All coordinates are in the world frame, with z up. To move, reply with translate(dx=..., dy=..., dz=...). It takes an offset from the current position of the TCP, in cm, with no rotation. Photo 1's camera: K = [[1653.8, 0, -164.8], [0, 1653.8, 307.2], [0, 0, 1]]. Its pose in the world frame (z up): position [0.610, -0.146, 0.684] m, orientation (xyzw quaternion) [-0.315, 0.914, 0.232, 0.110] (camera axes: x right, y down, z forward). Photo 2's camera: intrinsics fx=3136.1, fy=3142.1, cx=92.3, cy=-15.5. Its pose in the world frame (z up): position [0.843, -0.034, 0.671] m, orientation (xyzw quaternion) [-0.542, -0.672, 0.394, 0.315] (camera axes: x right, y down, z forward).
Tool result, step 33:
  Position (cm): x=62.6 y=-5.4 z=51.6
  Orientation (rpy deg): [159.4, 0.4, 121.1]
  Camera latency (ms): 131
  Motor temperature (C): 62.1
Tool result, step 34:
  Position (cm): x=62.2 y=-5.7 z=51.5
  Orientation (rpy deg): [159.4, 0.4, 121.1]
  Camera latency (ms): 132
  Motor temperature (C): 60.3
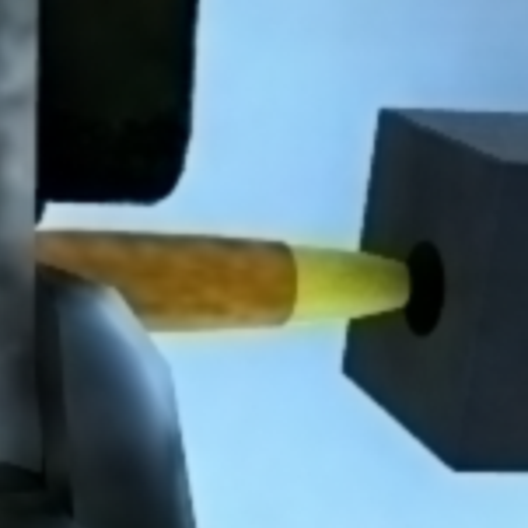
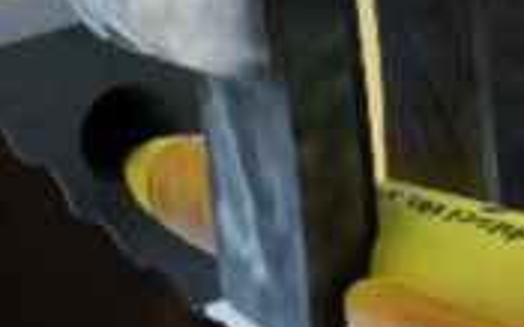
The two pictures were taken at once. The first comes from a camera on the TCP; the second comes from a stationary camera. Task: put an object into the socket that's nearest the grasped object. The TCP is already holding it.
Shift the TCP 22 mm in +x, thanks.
translate(dx=2.2, dy=0.0, dz=0.0)

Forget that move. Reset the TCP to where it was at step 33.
translate(dx=0.4, dy=0.3, dz=0.1)
